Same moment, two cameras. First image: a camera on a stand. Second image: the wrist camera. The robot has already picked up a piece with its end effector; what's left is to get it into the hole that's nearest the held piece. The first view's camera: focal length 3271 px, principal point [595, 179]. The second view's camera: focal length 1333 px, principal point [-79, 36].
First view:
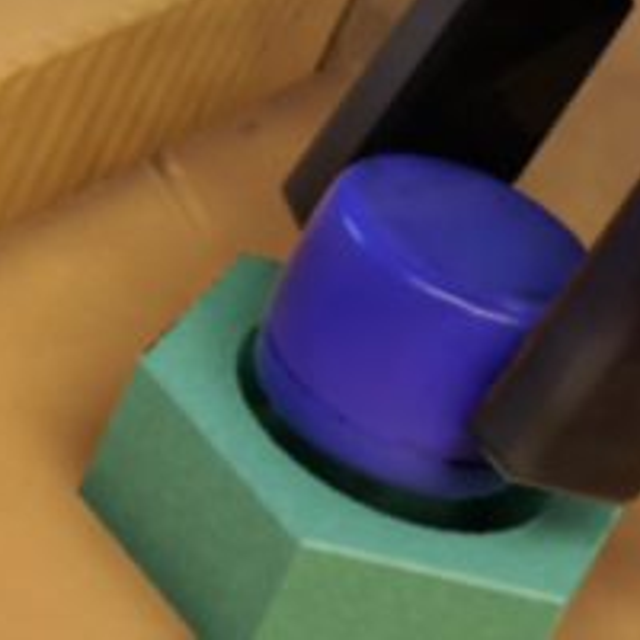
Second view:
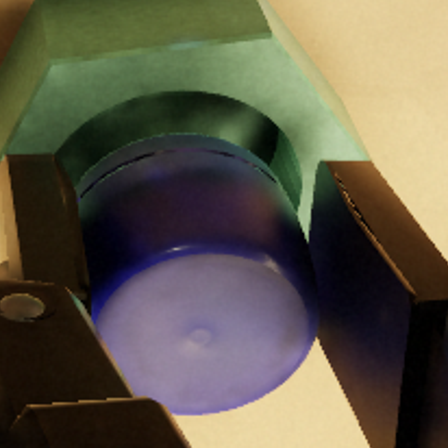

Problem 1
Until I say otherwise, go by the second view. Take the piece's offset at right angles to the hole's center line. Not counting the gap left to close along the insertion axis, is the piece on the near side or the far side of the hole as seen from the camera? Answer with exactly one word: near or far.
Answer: far
